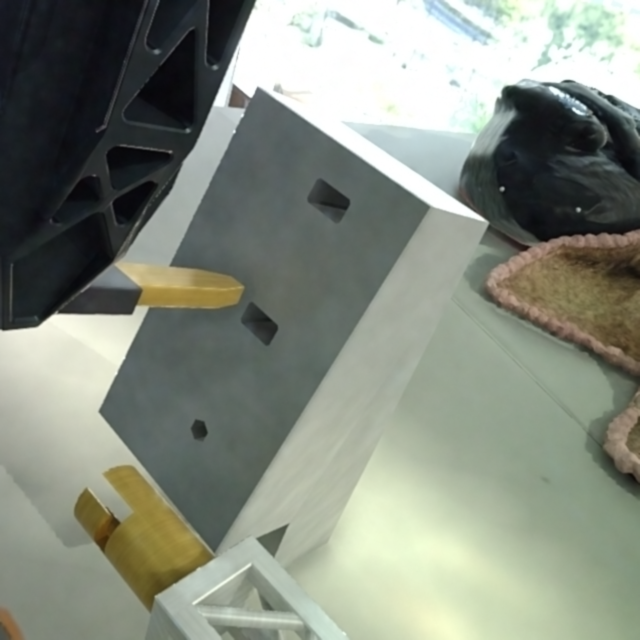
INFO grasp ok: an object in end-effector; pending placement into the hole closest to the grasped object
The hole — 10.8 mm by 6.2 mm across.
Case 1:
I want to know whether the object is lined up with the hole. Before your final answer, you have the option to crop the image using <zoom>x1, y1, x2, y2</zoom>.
<zoom>130, 170, 330, 370</zoom>
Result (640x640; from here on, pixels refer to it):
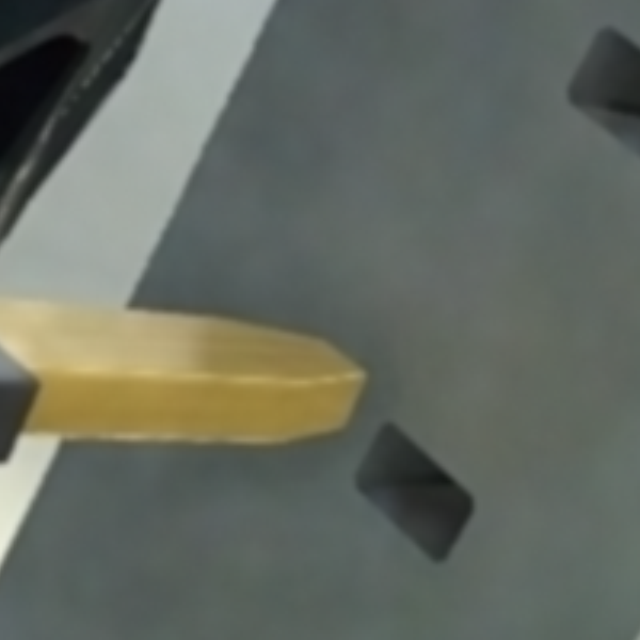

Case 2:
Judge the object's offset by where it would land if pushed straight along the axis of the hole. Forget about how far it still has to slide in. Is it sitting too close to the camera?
No

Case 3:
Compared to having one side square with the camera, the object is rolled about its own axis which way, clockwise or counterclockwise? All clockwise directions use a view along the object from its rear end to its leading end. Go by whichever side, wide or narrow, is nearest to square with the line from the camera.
Clockwise

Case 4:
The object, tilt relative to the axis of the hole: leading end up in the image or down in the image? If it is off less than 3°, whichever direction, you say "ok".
ok

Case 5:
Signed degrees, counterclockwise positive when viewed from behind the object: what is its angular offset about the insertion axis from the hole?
+5

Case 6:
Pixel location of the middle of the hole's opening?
(413, 492)

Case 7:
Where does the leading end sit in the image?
(333, 385)

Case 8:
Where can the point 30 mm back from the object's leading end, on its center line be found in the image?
(16, 366)

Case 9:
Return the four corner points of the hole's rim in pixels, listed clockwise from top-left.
(386, 416), (479, 501), (440, 568), (350, 482)

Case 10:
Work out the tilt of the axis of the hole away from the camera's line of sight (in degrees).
39°

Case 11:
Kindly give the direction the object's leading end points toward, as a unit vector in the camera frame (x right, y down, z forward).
[0.54, 0.00, 0.84]

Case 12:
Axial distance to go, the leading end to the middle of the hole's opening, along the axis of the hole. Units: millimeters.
6.3 mm

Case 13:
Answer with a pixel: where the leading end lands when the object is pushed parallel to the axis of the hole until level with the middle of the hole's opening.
(389, 387)

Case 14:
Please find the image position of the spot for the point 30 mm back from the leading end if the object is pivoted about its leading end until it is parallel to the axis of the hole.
(10, 376)

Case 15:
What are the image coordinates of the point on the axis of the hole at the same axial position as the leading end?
(358, 494)
